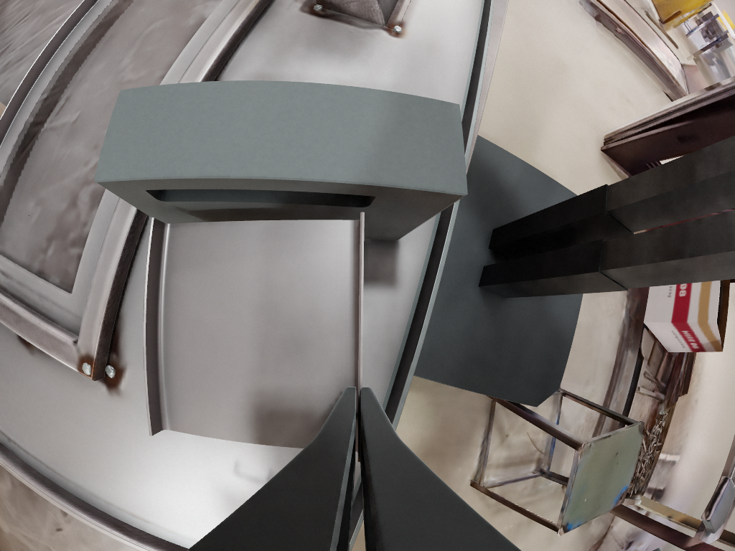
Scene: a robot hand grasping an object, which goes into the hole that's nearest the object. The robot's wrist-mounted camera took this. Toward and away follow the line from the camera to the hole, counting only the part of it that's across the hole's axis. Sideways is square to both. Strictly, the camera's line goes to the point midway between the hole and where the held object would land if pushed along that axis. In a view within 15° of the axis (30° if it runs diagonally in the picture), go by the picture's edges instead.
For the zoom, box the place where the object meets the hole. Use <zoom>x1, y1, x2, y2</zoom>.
<zoom>70, 80, 520, 530</zoom>
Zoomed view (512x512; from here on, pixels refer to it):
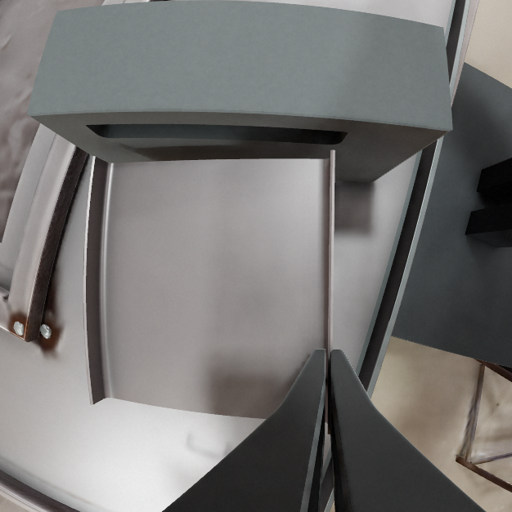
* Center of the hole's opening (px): (213,132)
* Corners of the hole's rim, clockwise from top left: (84,124), (348,132), (339,145), (101,138)
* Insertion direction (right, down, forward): [0.02, -1.00, 0.09]
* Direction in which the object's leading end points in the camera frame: [0.01, -0.99, 0.11]
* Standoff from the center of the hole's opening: 0.76 cm
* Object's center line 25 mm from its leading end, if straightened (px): (200,238)
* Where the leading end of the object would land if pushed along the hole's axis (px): (208,132)
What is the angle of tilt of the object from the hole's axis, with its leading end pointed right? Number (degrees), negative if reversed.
0
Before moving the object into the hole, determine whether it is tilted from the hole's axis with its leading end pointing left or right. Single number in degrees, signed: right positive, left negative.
0
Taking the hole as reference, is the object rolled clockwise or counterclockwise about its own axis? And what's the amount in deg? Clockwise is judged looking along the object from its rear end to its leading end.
Counterclockwise, 10 degrees
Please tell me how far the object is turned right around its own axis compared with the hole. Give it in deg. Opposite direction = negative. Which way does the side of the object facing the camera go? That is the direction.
-10
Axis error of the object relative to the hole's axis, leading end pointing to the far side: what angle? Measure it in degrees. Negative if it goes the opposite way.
1
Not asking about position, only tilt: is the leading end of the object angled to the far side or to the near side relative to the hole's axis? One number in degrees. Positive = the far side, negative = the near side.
1
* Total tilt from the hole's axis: 1 degree
